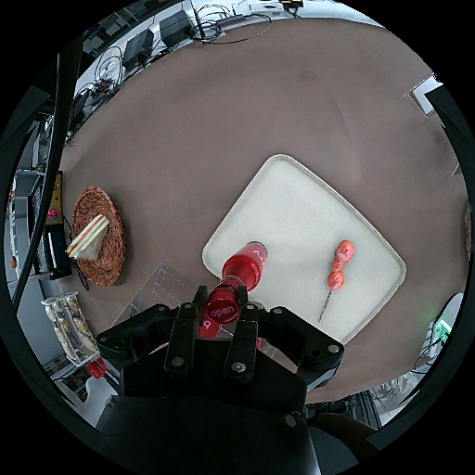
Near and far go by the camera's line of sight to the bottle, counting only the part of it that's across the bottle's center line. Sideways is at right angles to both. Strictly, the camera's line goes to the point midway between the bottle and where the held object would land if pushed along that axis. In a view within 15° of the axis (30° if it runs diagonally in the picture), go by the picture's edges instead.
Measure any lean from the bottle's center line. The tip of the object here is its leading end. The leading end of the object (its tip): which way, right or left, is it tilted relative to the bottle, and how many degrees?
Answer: Left, 14°
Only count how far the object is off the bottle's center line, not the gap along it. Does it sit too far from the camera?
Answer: Yes.
